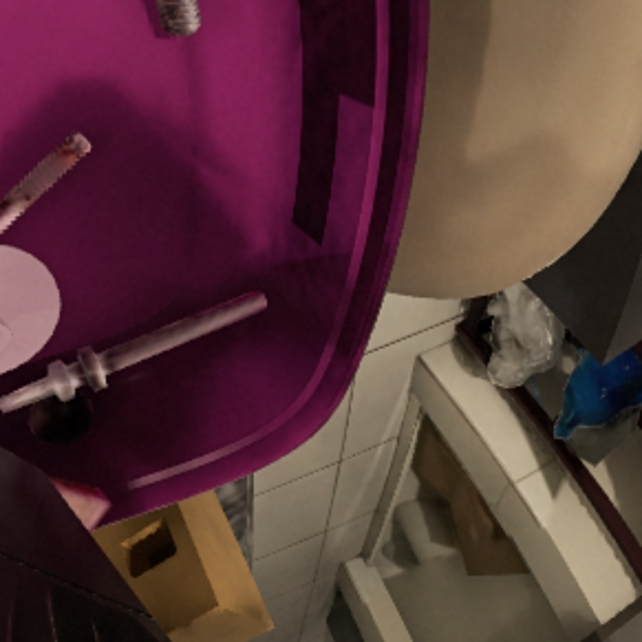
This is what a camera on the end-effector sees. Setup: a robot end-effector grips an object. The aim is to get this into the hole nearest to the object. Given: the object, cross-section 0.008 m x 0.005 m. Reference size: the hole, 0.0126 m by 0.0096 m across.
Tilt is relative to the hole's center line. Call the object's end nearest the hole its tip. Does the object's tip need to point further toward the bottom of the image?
Yes
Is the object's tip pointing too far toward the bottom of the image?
No
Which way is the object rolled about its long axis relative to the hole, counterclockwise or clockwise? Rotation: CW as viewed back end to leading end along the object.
Counterclockwise
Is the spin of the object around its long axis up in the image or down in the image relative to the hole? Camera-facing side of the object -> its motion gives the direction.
Up
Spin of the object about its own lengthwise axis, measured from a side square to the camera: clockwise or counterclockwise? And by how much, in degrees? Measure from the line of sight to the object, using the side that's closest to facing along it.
33° clockwise
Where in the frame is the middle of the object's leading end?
[93, 511]
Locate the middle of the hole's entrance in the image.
[148, 548]
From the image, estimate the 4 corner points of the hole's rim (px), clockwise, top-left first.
[119, 544], [164, 516], [178, 552], [131, 580]
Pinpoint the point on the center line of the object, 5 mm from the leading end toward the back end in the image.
[77, 508]
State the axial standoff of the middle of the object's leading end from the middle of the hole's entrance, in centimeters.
2.18
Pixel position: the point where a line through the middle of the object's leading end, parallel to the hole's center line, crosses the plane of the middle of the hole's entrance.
[151, 540]
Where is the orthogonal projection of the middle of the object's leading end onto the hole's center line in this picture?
[89, 520]
